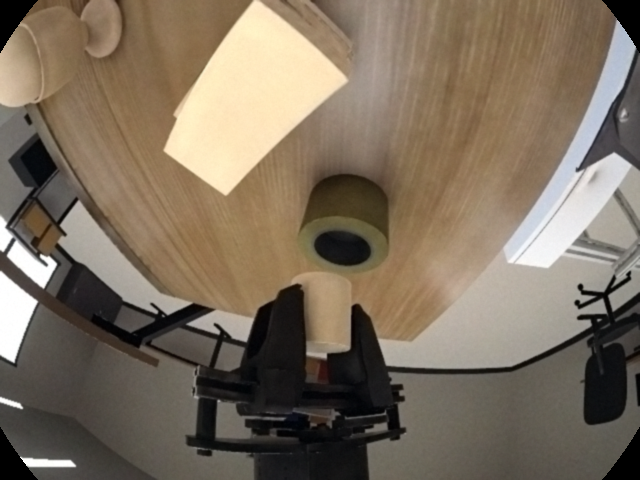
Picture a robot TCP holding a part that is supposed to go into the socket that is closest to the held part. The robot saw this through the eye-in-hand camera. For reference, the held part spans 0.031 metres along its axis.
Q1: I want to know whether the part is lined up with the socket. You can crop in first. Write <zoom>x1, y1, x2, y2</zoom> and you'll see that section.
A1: <zoom>220, 140, 420, 340</zoom>
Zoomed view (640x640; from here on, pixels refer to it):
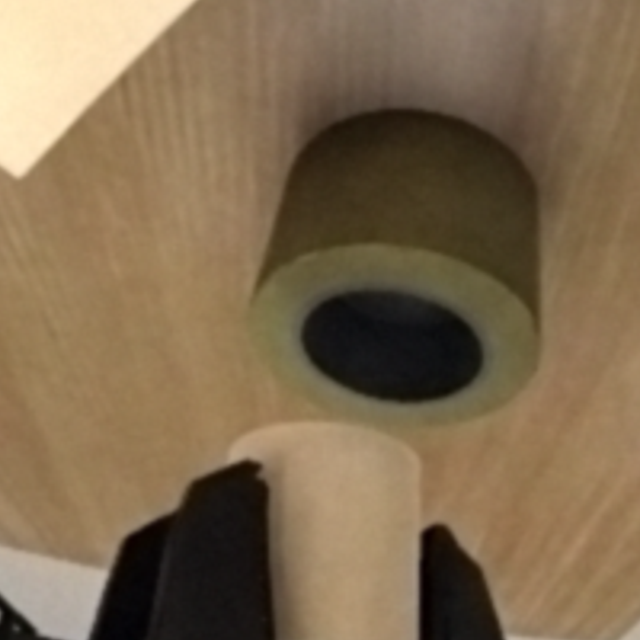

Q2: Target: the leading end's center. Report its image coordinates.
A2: (325, 462)

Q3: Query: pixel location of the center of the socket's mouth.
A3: (391, 350)

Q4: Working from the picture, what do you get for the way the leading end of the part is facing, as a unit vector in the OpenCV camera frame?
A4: [0.05, -0.83, 0.55]

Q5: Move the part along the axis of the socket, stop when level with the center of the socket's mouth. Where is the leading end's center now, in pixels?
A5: (352, 319)

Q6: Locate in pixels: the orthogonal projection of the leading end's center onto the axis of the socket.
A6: (369, 490)

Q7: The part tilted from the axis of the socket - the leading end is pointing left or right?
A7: left

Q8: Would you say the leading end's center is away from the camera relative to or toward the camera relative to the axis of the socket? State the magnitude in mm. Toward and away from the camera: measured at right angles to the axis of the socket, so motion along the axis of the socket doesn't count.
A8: toward, 7.0 mm

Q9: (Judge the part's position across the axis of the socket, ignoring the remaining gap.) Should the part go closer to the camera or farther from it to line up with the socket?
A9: Farther

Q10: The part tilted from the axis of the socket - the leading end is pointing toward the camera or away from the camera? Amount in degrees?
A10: toward, 4°
